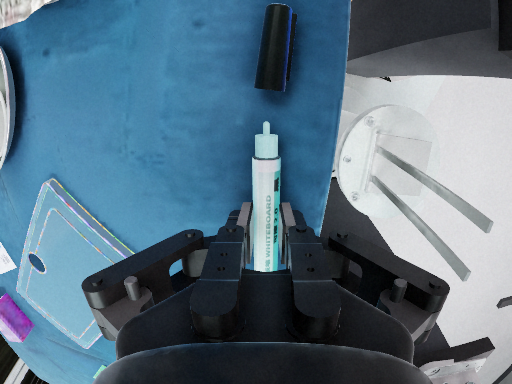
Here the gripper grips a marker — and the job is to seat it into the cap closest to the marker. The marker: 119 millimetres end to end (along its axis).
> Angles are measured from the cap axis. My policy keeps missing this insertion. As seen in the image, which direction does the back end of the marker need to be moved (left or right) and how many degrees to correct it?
Left, 7 degrees

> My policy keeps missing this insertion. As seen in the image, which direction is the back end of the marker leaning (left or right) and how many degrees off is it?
Right, 7 degrees

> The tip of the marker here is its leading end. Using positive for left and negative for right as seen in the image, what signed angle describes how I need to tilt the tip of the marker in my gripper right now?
-7°
